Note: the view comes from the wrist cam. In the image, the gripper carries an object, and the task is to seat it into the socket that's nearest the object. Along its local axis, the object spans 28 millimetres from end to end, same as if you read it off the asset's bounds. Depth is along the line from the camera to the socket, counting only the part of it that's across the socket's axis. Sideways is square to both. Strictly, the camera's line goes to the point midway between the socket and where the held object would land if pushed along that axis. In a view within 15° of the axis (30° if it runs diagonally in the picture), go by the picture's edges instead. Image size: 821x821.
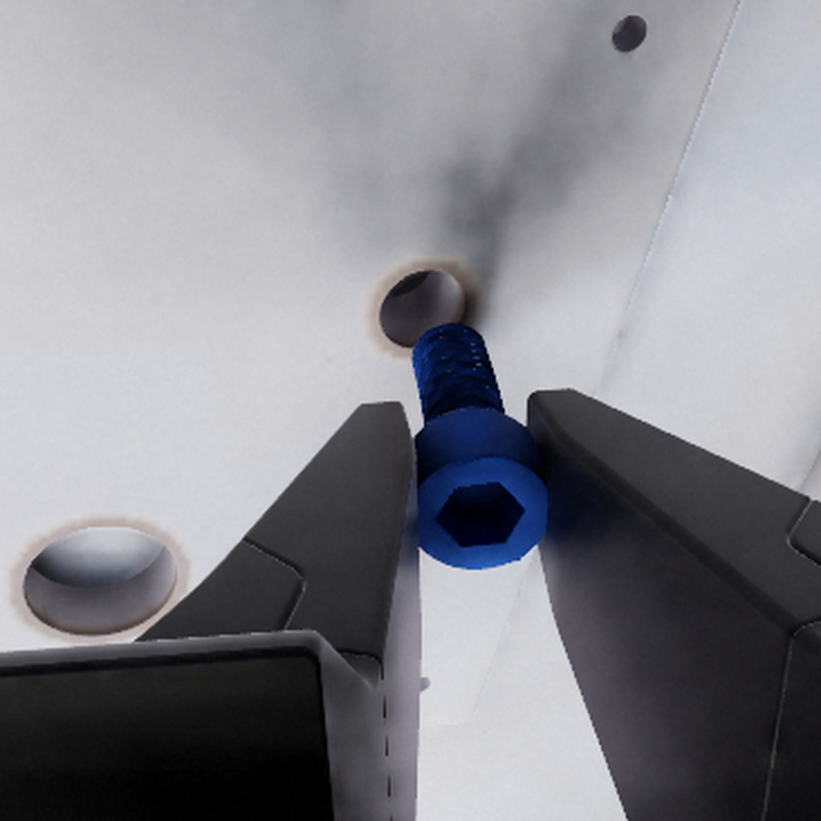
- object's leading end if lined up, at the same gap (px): (427, 322)
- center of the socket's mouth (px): (421, 310)
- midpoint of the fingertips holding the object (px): (451, 451)
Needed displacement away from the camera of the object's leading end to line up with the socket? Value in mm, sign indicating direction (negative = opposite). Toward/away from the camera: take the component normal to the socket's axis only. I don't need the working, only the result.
-5
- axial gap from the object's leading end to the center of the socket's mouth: 2 mm
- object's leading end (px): (449, 354)
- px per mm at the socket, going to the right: 9.7
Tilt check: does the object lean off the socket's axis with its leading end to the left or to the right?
right
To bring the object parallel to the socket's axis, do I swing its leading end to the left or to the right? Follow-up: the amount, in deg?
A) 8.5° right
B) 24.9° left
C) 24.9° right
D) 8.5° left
D
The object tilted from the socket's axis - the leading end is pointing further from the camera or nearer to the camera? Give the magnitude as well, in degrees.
further, 11.2°
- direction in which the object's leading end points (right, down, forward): [-0.01, -0.59, 0.81]
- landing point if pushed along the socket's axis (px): (442, 342)
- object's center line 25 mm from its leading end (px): (476, 493)
